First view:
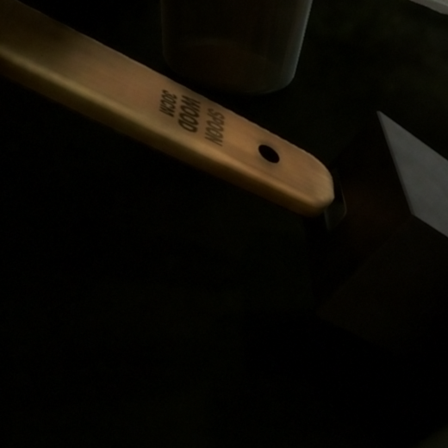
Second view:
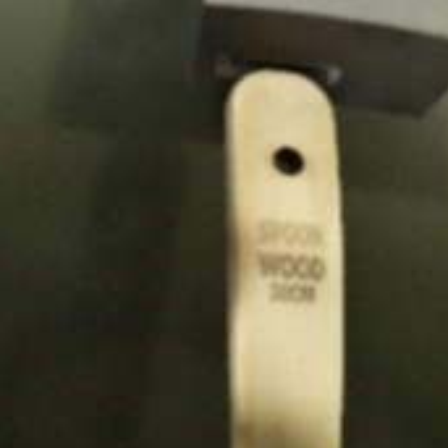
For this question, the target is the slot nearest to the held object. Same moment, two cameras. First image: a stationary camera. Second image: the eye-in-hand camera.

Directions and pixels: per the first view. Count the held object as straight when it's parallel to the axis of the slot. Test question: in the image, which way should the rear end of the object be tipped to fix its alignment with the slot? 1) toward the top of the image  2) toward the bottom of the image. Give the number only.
1

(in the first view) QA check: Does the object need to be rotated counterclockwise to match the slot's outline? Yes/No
Yes
